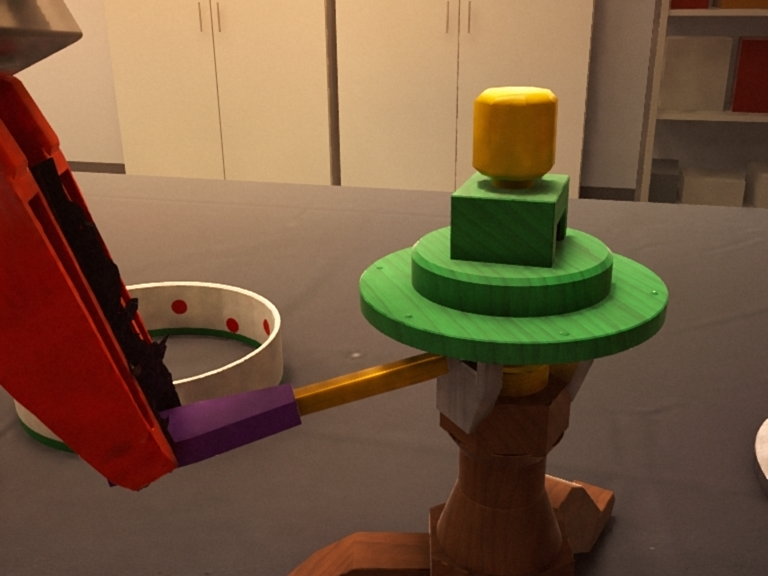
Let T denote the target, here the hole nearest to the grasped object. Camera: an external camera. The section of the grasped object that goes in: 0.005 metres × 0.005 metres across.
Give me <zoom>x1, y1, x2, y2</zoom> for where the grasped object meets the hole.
<zoom>290, 240, 530, 480</zoom>
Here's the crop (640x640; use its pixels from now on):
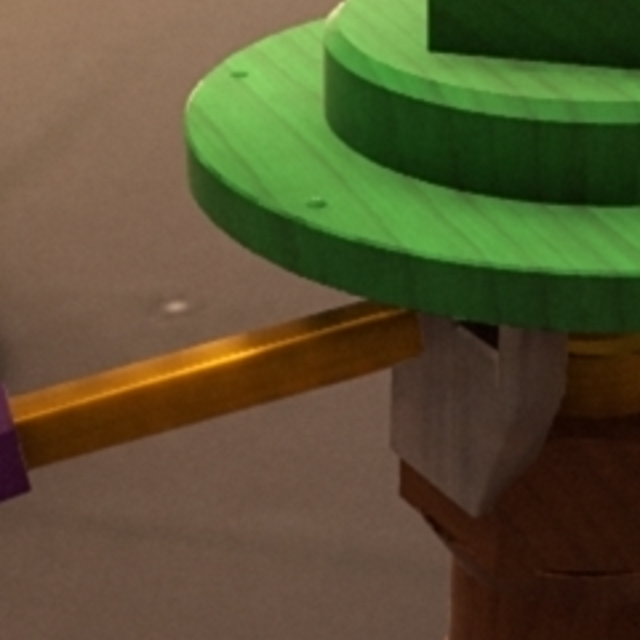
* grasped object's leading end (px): [418, 322]
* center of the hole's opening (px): [475, 309]
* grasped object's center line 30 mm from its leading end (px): [66, 421]
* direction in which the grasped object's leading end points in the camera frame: [0.96, -0.25, 0.13]
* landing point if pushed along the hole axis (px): [473, 308]
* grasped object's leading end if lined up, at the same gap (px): [421, 323]
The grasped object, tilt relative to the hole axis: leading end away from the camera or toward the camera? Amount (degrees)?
toward, 18.5°
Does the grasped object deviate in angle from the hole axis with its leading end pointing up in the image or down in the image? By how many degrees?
up, 1.3°
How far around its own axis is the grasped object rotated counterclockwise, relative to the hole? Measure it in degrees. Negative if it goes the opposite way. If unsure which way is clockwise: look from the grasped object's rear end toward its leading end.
+4.1
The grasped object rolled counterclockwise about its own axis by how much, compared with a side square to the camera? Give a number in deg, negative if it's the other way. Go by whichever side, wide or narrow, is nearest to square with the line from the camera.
-26.7
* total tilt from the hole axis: 18.5°
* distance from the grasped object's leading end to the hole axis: 0.4 mm
